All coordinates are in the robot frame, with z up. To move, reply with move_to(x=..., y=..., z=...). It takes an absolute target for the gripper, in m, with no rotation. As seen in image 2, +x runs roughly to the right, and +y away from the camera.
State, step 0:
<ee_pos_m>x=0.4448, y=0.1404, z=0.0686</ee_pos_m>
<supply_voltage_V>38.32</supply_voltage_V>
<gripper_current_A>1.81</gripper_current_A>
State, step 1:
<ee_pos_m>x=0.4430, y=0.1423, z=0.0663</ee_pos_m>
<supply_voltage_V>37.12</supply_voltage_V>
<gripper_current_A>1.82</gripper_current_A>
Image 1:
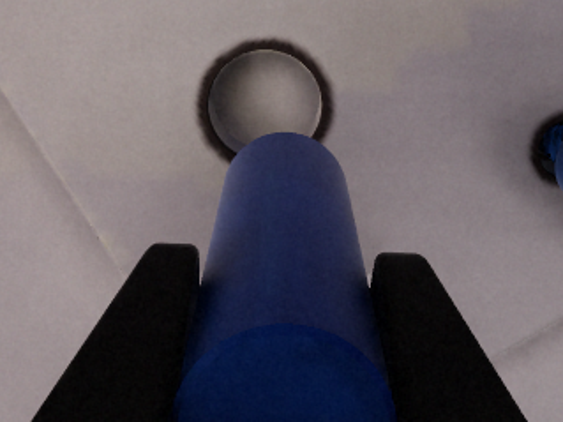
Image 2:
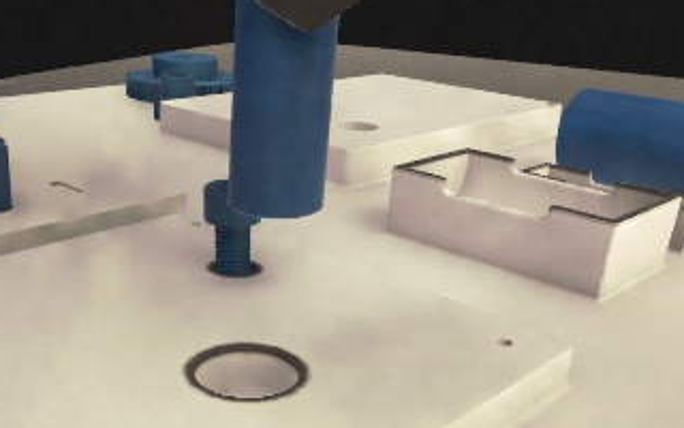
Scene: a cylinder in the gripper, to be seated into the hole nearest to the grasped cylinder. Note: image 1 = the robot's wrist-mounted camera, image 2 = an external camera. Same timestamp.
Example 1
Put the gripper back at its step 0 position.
move_to(x=0.4448, y=0.1404, z=0.0686)
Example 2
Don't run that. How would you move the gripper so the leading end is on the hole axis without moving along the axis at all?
move_to(x=0.4397, y=0.1375, z=0.0663)
